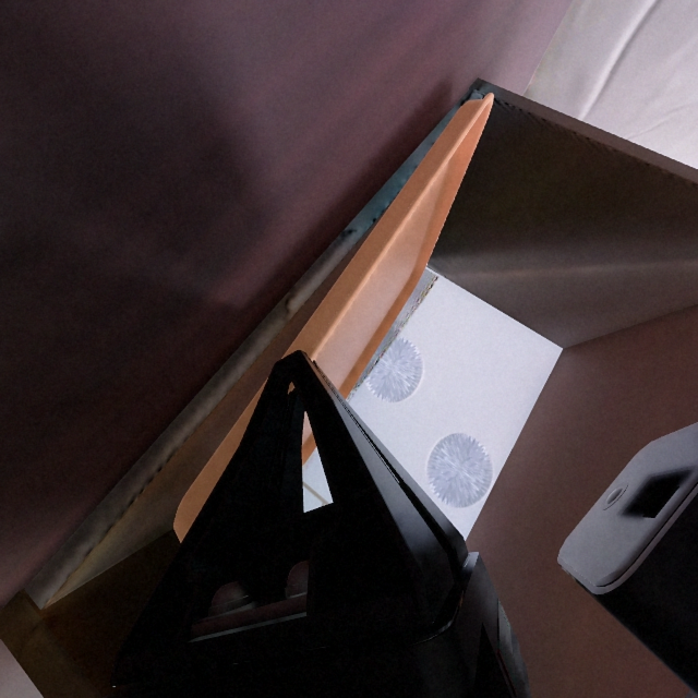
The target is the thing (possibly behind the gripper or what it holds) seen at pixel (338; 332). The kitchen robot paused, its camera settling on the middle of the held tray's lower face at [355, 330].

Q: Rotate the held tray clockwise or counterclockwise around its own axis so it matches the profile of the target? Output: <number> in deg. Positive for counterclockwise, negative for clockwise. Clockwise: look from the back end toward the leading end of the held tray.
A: -2
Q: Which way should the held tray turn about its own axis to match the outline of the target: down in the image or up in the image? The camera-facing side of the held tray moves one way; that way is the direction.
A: Up
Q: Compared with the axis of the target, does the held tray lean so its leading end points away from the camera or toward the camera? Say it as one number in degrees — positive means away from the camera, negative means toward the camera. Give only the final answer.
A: 1
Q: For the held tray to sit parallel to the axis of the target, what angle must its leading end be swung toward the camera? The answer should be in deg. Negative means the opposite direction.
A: 1
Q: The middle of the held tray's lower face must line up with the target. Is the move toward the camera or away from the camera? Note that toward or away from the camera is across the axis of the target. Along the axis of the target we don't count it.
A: Away
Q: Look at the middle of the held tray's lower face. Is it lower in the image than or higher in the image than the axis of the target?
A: Higher
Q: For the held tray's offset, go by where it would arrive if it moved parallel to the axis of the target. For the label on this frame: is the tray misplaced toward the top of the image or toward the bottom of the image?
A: Top
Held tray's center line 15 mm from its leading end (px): [369, 338]
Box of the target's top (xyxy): [40, 91, 485, 612]
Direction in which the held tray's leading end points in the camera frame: [-0.84, -0.50, 0.19]
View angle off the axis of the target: 76 degrees
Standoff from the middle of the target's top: 14.8 mm
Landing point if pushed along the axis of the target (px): [342, 321]
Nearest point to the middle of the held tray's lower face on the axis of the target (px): [350, 341]
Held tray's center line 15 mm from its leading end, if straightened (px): [369, 339]
